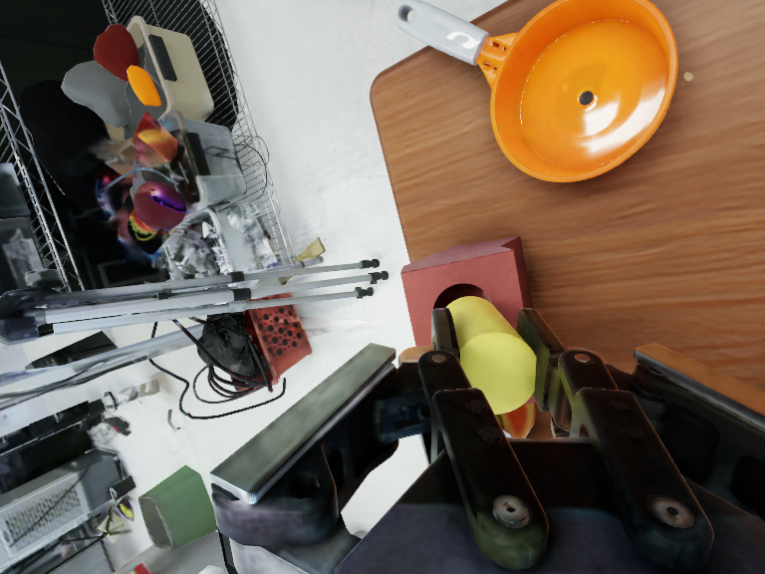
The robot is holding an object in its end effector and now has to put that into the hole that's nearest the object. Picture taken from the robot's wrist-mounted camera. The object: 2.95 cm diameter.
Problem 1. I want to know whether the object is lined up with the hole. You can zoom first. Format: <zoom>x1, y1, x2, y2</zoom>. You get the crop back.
<zoom>390, 240, 550, 400</zoom>
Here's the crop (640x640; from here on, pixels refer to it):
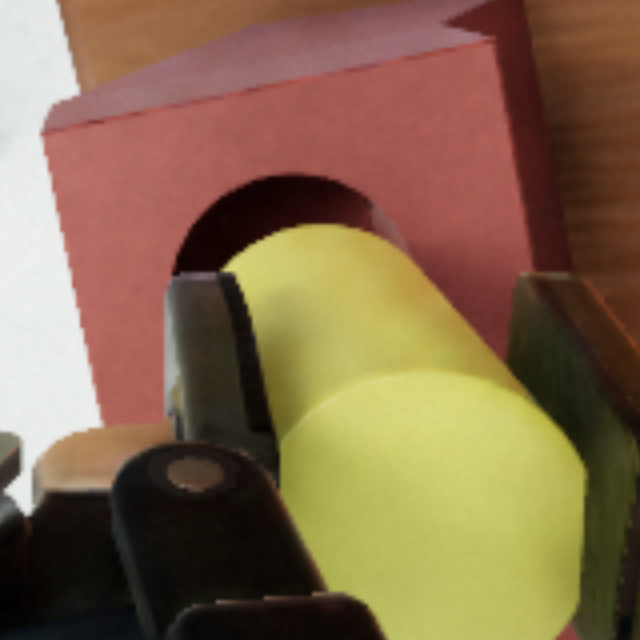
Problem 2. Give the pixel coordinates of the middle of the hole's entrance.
[292, 293]
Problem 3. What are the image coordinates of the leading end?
[318, 346]
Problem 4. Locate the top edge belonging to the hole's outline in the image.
[295, 173]
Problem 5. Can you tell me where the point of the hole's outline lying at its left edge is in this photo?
[170, 291]
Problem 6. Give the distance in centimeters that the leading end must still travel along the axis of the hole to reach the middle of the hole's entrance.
Hard to tell when looking along the axis: roughly 0.50 to 2.80 cm. A look from the side would help.
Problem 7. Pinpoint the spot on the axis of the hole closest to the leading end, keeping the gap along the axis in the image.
[307, 323]
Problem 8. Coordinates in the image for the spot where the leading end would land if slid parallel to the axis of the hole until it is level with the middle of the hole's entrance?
[303, 314]
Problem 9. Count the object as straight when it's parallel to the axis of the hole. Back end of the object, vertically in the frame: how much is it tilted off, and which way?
3°, down
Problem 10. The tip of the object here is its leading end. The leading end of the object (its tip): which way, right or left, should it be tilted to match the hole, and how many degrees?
Right, 2°
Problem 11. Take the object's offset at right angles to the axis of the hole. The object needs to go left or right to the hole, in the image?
Left
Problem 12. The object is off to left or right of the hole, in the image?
Right
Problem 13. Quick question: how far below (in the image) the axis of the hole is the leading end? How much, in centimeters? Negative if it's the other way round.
0.27
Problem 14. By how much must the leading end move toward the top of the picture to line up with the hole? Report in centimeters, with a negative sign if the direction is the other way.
0.27
